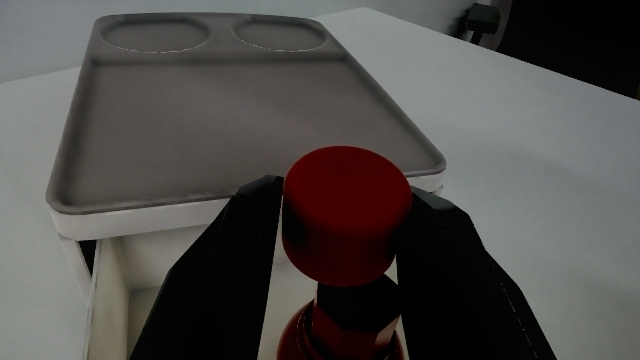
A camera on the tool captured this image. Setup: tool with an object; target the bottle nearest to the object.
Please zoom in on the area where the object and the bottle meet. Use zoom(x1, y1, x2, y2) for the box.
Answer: zoom(190, 90, 460, 360)
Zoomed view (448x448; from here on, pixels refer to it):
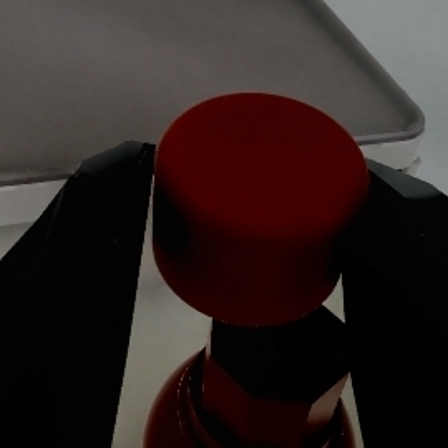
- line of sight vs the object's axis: 39 degrees
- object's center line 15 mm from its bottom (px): [259, 179]
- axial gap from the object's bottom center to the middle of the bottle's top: 17 mm
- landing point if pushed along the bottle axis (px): [233, 310]
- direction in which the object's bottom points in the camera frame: [-0.08, 0.72, 0.69]
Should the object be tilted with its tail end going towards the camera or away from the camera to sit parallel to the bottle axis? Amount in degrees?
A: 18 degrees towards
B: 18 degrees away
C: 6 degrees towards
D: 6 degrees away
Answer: D
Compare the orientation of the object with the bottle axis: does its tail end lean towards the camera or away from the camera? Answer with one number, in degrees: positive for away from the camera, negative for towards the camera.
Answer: -6
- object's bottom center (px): [247, 243]
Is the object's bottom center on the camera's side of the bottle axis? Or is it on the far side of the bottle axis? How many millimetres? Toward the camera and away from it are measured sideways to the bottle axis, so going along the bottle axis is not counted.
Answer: far side, 3 mm
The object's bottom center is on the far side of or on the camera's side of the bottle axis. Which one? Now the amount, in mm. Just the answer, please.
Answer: far side, 3 mm
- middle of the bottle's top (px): [280, 337]
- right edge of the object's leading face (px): [341, 268]
